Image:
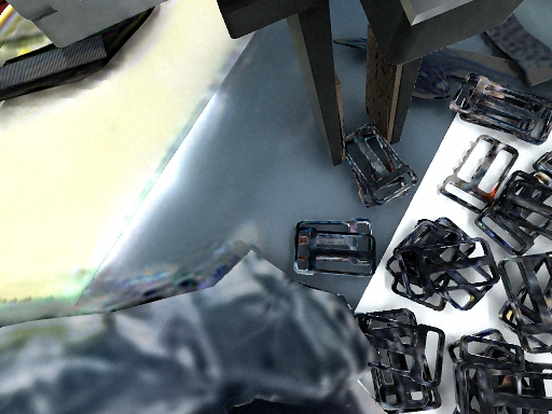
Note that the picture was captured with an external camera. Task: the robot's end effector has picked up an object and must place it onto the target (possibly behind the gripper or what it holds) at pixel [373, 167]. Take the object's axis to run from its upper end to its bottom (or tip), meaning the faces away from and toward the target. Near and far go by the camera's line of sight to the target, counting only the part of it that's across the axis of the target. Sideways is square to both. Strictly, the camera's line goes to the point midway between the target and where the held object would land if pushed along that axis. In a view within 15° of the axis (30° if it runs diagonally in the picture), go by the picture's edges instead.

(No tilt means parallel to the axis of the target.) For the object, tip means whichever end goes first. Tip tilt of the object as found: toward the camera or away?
As found, the tip is tilted 4° away from the camera.
